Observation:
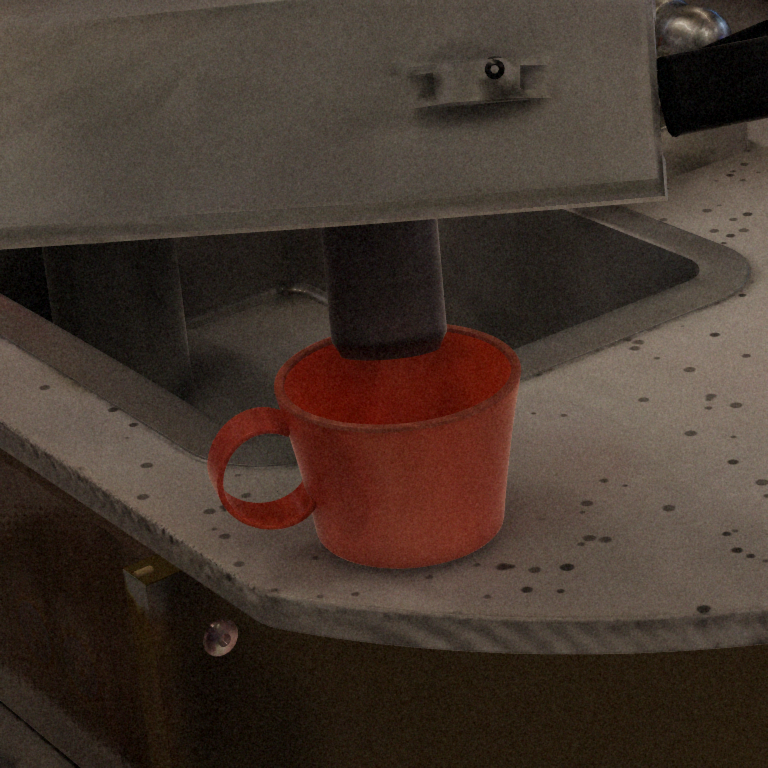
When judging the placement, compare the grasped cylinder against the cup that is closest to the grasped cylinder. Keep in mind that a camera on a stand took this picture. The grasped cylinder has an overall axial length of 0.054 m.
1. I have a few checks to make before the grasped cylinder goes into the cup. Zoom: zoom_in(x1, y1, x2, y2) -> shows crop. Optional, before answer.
zoom_in(170, 130, 590, 550)
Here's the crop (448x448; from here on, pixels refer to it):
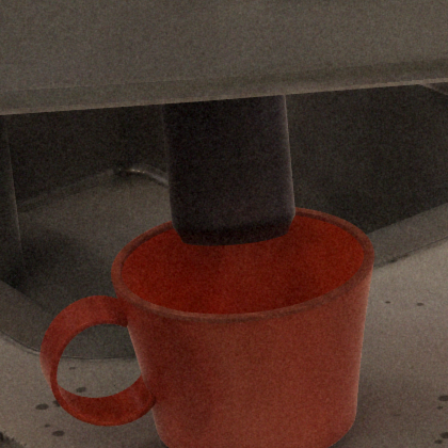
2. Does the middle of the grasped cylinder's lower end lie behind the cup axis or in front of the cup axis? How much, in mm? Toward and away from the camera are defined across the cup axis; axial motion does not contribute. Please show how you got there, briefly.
Bottom at x=235, y=236, cup at x=242, y=258
Gap along the axis ≈ 3.7 mm
Pushed straight in, it lands at x=236, y=251
Its miss has a component of 7.9 px away from the viewer
Scale that way ≈ 1.9 px/mm
Offset = 7.9 / 1.9 = 4.2 mm
Final answer: Behind, 4.2 mm
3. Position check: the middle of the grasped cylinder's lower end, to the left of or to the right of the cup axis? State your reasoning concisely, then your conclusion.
Bottom at x=235, y=236, cup at x=242, y=258
Gap along the axis ≈ 3.7 mm
Pushed straight in, it lands at x=236, y=251
Its miss has a component of 4.9 px to the left
Scale that way ≈ 4.52 px/mm
Offset = 4.9 / 4.52 = 1.1 mm
Final answer: Left
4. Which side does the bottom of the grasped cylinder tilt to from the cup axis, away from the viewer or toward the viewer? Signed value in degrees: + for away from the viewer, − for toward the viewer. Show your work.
If it were straight, the grasped cylinder would be seen about 66° from end-on
It's seen about 81° from end-on
Its top leans 81 - 66 = 15° away from the viewer, so its bottom points toward the viewer
Final answer: -15
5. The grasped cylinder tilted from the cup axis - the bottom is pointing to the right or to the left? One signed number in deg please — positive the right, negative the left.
0
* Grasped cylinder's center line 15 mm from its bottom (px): x=229, y=169
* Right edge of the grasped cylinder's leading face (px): x=291, y=231
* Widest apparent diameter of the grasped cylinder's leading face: 112 px
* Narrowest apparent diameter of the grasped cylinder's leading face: 18 px
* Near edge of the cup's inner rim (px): x=246, y=312
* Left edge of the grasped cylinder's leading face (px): x=179, y=241
